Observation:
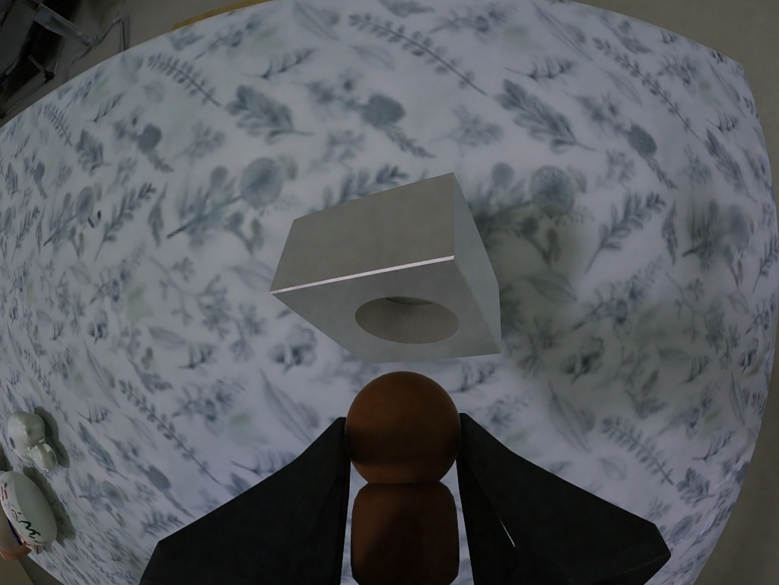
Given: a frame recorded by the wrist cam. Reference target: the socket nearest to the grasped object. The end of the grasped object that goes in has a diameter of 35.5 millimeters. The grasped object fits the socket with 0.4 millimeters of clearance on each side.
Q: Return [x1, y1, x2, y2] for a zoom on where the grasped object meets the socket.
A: [140, 165, 560, 585]
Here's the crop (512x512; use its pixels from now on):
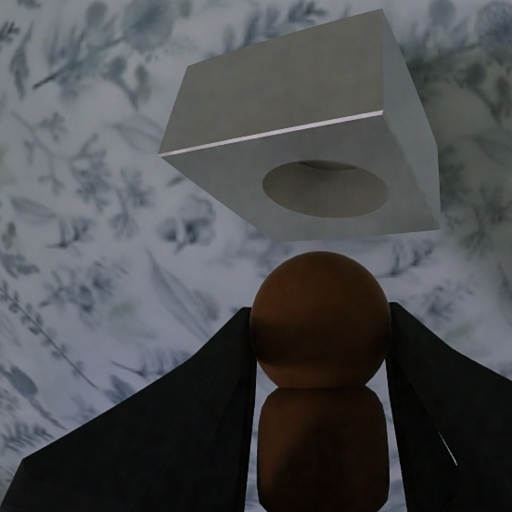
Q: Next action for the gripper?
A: Swing the grasped object's tail end 7.0 degrees left, pivoting on its leading end. Move the grasped object 0.8 mm away from the camera. Then push it straight in.
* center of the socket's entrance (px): [325, 192]
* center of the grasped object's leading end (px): [318, 253]
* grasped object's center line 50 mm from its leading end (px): [323, 444]
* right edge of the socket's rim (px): [388, 198]
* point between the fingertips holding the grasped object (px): [319, 323]
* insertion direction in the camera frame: [0.11, -0.85, 0.51]
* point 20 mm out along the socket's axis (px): [318, 259]
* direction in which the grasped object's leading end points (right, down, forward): [-0.01, -0.87, 0.49]
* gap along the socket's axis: 18.5 mm
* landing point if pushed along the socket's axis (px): [324, 191]
